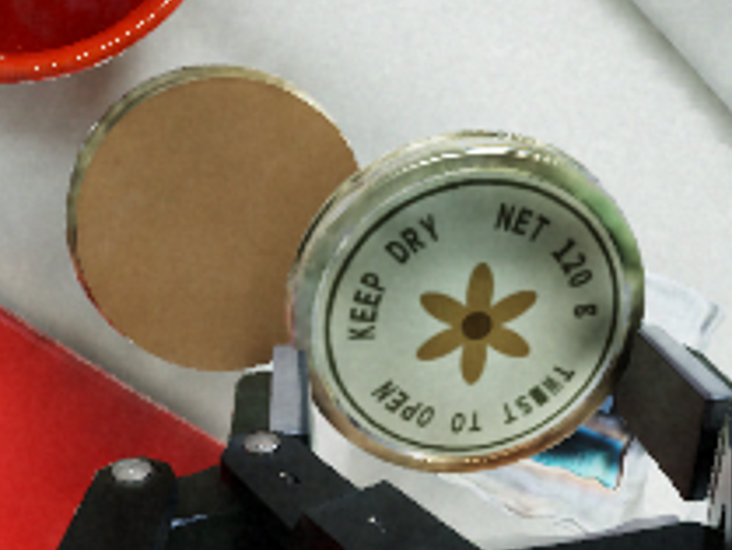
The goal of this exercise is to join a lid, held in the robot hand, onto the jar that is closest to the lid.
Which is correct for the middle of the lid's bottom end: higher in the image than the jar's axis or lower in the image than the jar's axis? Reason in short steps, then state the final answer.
Leading end at [468, 307], jar at [225, 227]
Gap along the axis ≈ 31.6 mm
Pushed straight on, it lands at [415, 276]
Its miss has a component of 58.3 px down in the image
Scale that way ≈ 4.3 px/mm
Offset = 58.3 / 4.3 = 13.6 mm
=> Lower

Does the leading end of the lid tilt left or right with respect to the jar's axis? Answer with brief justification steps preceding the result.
Leading end at [468, 307]
10 mm back along its center line: [478, 330]
If it were straight, that would be at [488, 320]
The difference has a component of 8.7 px left
At about 4.75 px/mm, that's 8.7 / 4.75 = 1.8 mm
Its tail end leans asin(1.8 / 10) = 10° that way, so its leading end points right
=> Right

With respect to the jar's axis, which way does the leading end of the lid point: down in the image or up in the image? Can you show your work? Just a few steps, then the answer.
Leading end at [468, 307]
10 mm back along its center line: [478, 330]
If it were straight, that would be at [488, 320]
The difference has a component of 9.7 px down in the image
At about 5.04 px/mm, that's 9.7 / 5.04 = 1.9 mm
Its tail end leans asin(1.9 / 10) = 11° that way, so its leading end points up in the image
=> Up
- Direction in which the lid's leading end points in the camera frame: [-0.07, -0.38, 0.92]
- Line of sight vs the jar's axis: 11°
